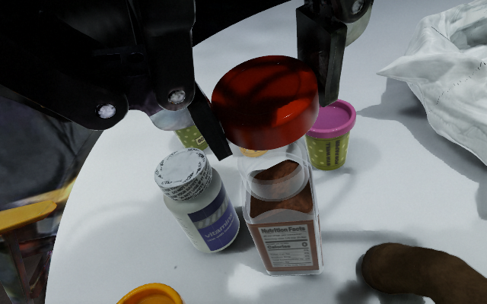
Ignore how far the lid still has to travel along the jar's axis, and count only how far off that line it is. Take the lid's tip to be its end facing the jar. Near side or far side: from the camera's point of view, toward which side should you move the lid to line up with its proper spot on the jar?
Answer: Far side

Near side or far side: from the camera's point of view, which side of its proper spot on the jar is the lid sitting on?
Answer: Near side

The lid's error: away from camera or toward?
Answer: Toward the camera.

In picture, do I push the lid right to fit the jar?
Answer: No

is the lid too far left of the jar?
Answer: no

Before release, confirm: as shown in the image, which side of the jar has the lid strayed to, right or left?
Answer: Right

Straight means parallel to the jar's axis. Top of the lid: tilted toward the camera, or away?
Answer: Toward

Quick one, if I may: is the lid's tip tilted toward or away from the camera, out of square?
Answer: Away

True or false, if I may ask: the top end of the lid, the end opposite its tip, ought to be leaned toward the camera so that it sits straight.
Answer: False
